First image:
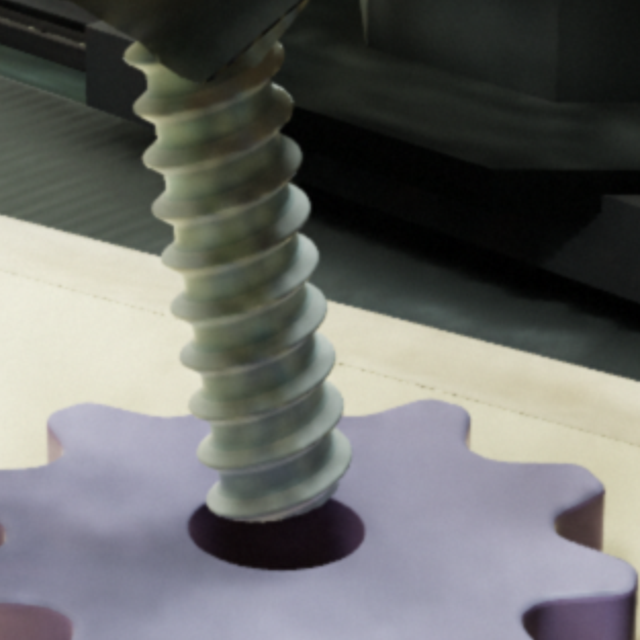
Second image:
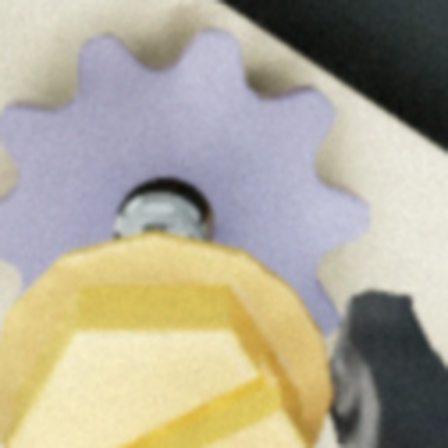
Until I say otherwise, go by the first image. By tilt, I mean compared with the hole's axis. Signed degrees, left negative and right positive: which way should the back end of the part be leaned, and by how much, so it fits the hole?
+9°
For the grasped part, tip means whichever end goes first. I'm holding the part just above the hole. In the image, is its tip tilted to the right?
Yes
